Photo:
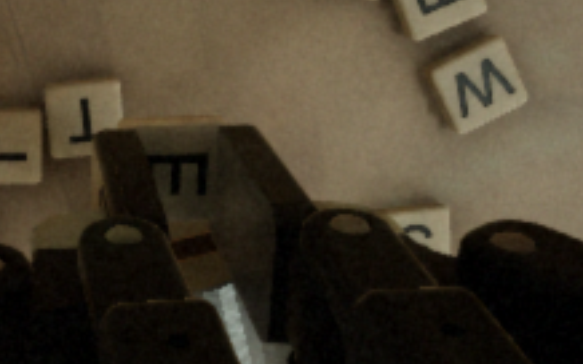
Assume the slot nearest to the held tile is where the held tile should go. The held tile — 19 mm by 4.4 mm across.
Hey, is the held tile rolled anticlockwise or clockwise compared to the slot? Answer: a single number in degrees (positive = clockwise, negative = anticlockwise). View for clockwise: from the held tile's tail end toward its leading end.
0
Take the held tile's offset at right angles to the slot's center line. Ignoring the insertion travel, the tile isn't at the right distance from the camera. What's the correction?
Move it farther from the camera.
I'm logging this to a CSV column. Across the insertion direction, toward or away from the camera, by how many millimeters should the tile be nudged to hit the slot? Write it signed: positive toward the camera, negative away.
-10.5
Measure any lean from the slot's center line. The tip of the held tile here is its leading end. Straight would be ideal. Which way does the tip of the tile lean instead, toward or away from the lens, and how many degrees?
Away from the lens, 7°
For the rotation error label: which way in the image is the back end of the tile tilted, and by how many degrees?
Right, 15°
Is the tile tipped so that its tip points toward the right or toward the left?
Its tip points toward the left.
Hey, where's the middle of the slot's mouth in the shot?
(176, 250)
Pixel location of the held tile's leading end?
(169, 218)
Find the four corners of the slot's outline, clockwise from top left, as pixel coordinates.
(112, 257), (232, 226), (244, 243), (117, 276)
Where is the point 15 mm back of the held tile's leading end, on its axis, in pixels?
(172, 141)
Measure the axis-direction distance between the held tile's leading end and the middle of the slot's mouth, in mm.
10.6 mm
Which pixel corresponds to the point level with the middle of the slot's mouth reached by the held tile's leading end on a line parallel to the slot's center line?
(183, 271)
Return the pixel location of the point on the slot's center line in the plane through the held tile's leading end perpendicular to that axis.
(163, 200)
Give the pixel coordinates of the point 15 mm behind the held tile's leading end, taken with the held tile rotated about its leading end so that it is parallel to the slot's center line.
(149, 141)
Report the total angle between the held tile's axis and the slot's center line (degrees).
16°
